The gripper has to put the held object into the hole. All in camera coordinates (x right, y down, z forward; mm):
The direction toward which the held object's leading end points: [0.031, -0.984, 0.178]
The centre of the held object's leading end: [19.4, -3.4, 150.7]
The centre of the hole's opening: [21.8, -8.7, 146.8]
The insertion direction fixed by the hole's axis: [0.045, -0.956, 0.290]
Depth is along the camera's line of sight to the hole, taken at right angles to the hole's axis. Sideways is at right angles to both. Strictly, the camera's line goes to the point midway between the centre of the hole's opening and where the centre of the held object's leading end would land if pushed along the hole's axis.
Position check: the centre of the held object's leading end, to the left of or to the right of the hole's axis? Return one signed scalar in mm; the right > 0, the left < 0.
-2.9
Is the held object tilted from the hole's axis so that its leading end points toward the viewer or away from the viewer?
toward
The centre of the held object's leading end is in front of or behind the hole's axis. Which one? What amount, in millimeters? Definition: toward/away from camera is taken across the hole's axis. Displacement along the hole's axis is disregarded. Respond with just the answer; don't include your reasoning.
5.0 mm behind
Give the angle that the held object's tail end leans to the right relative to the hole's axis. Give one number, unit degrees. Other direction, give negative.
0
